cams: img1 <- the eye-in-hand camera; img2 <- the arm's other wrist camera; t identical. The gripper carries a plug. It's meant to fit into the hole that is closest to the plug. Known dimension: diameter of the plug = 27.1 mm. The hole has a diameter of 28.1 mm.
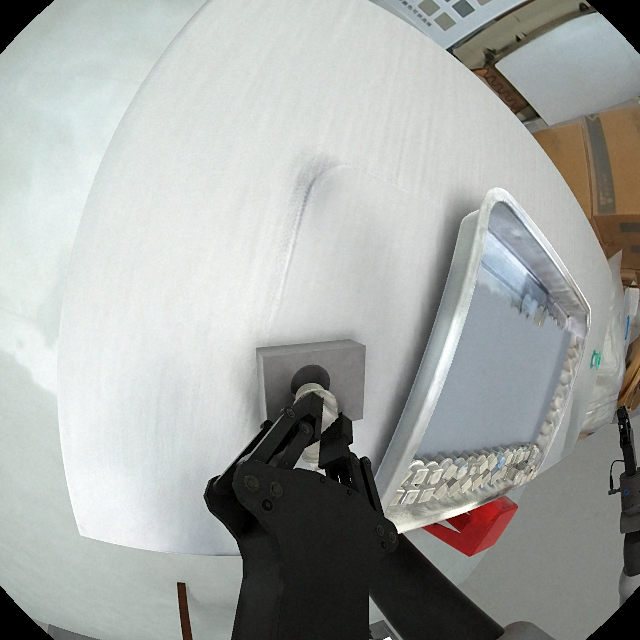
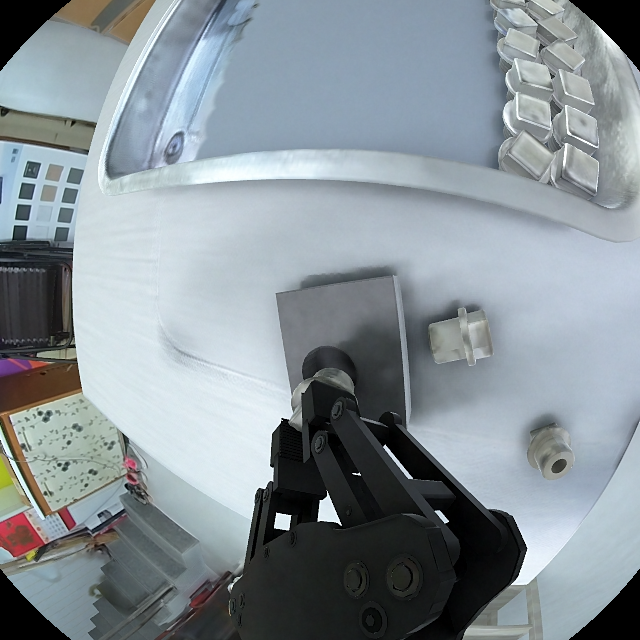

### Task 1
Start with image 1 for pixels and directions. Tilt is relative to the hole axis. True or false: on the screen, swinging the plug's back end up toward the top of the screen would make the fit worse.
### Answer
False
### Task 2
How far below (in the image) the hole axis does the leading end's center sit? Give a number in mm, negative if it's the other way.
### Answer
+4.6
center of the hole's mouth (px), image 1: (310, 384)
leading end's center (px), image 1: (310, 395)
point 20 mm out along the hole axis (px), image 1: (322, 395)
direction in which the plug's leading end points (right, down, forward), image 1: [-0.20, -0.25, 0.95]
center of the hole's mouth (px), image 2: (328, 374)
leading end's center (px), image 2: (332, 385)
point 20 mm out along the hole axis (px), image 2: (311, 388)
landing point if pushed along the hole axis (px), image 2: (338, 380)
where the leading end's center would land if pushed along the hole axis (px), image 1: (306, 391)
